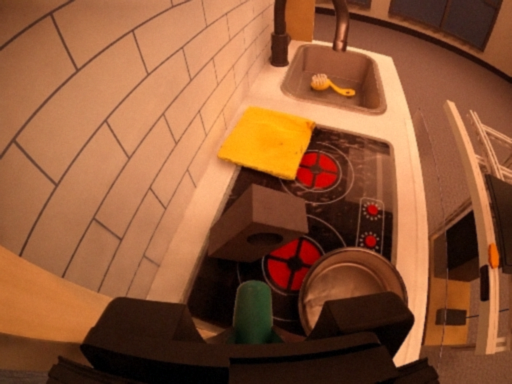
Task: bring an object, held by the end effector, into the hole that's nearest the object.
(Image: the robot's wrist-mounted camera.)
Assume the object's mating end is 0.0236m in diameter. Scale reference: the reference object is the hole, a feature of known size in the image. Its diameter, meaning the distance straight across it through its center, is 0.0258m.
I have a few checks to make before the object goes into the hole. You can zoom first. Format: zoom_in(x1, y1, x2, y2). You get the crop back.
zoom_in(140, 190, 330, 380)
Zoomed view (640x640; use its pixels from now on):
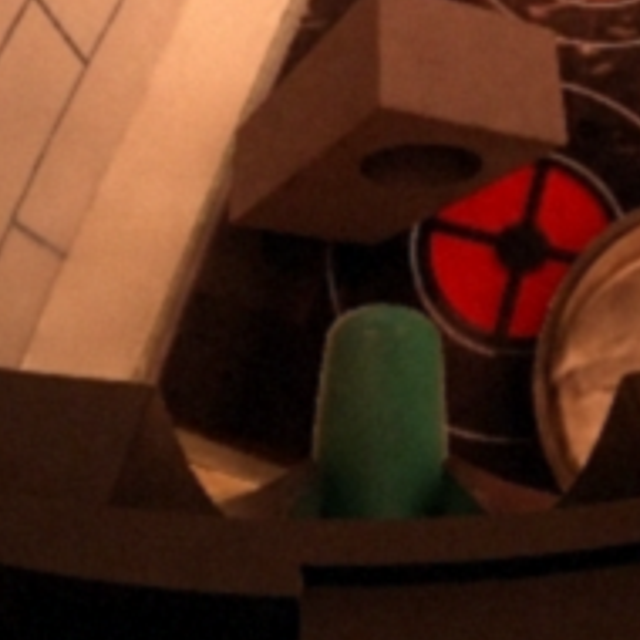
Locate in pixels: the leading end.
(383, 306)
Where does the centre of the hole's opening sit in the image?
(421, 167)
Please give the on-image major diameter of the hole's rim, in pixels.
124
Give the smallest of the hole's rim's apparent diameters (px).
44
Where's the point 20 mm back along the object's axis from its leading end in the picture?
(384, 404)
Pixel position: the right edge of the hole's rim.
(483, 165)
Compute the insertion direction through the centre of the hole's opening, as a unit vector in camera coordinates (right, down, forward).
[-0.01, -0.85, 0.53]
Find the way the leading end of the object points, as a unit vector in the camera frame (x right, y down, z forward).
[0.00, -0.83, 0.55]
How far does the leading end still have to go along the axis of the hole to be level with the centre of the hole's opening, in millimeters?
28.3 mm
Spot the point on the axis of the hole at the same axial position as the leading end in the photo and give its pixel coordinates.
(425, 301)
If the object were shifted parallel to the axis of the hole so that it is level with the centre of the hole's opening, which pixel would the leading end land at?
(382, 176)
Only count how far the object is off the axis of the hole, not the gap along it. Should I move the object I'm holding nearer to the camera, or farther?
I should move it nearer.
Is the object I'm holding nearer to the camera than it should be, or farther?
It's farther than it should be.
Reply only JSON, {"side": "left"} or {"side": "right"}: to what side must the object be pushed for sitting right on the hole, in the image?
{"side": "right"}
